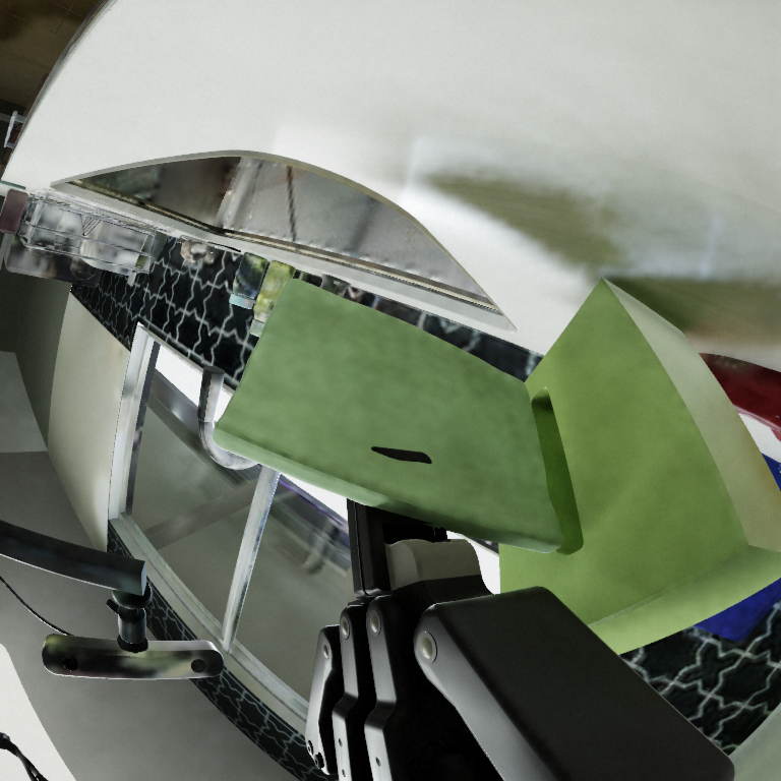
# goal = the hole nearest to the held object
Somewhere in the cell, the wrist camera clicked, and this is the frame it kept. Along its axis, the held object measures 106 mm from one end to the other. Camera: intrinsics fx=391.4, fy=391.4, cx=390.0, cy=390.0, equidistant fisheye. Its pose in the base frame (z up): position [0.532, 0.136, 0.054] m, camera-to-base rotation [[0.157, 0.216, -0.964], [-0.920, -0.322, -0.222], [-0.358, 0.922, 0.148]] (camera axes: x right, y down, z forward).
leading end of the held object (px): [537, 461]
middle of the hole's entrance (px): [550, 463]
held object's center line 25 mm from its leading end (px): [484, 440]
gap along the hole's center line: 6.7 mm
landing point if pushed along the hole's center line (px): [551, 465]
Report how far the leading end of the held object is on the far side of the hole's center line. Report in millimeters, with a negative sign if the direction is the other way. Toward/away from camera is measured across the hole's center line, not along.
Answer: -0.7
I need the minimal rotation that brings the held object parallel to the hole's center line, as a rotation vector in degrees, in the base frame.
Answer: [3, 0, 6]
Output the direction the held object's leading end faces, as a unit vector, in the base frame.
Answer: [-0.03, -1.00, 0.06]
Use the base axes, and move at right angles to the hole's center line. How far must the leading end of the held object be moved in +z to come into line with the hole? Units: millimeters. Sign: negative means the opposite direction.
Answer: -0.6
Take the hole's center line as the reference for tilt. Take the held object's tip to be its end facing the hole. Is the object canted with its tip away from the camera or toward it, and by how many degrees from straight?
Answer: Tip away from the camera, 6.5°
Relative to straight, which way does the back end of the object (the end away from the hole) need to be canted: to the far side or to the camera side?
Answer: Far side
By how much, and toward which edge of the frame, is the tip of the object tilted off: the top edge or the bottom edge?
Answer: 2.0° toward the bottom edge
